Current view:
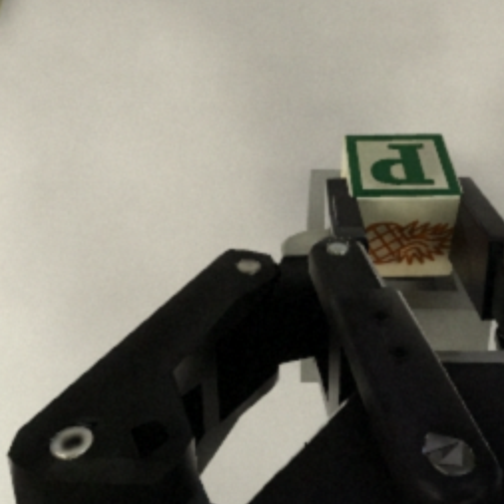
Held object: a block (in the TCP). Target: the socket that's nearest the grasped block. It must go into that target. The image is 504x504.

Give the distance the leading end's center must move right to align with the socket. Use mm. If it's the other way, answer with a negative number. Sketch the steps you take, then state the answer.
Leading end at (391, 241), socket at (392, 259)
Gap along the axis ≈ 7.2 mm
Pushed straight in, it lands at (390, 262)
Its miss has a component of 2.3 px left
Scale that way ≈ 3.3 px/mm
Offset = 2.3 / 3.3 = 0.7 mm
Answer: 0.7
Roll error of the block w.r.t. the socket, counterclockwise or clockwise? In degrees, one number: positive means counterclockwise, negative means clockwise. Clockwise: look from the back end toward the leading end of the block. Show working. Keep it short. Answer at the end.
Across its leading end, its midline runs from (342, 242) to (440, 240)
Matched to the socket, that would run from (342, 240) to (440, 242)
So it's rolled about 3° counterclockwise
Answer: 3
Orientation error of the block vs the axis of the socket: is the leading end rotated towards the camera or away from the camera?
away
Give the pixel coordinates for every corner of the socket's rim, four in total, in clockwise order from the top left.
(337, 233), (438, 235), (458, 291), (339, 289)
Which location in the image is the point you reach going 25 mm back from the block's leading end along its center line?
(398, 175)
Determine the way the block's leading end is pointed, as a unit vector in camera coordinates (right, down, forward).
[0.00, 0.81, 0.58]
